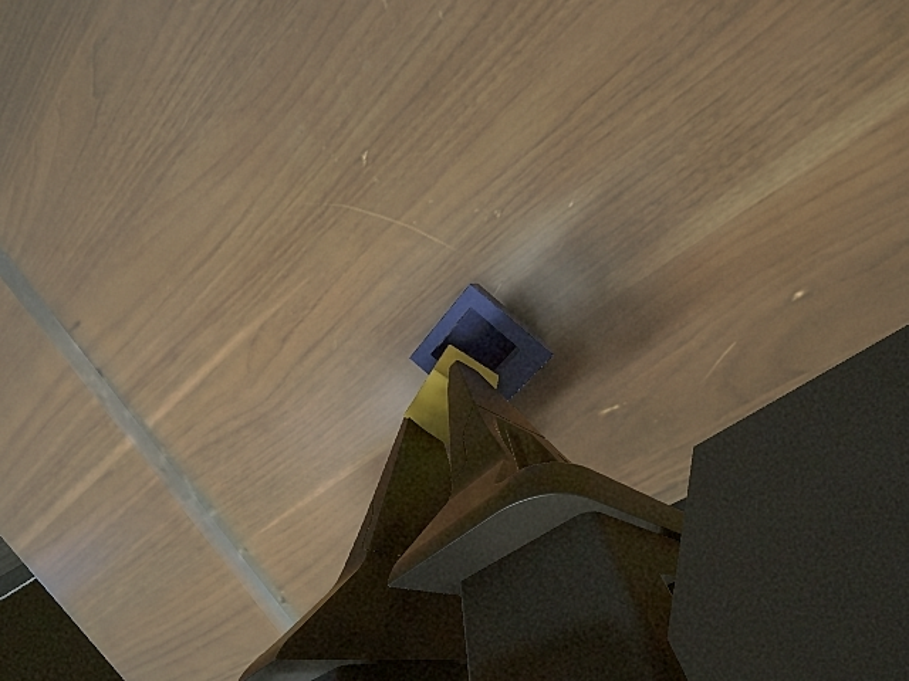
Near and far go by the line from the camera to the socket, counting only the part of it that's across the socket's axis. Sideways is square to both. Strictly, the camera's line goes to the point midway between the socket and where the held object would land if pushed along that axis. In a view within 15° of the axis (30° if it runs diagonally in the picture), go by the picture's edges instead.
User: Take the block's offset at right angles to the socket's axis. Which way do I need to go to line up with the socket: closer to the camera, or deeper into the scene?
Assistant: Closer to the camera.

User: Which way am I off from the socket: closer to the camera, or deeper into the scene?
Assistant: Deeper into the scene.

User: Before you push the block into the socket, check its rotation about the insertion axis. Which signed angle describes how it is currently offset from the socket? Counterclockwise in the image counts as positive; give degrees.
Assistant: +7°

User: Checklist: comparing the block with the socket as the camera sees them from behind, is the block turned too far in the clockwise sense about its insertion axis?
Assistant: No

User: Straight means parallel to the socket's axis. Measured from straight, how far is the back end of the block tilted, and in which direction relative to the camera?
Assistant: 10°, away from the camera

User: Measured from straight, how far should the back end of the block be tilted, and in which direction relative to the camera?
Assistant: 10°, toward the camera

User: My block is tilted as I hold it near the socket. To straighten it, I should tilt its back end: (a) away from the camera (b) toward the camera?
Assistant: b
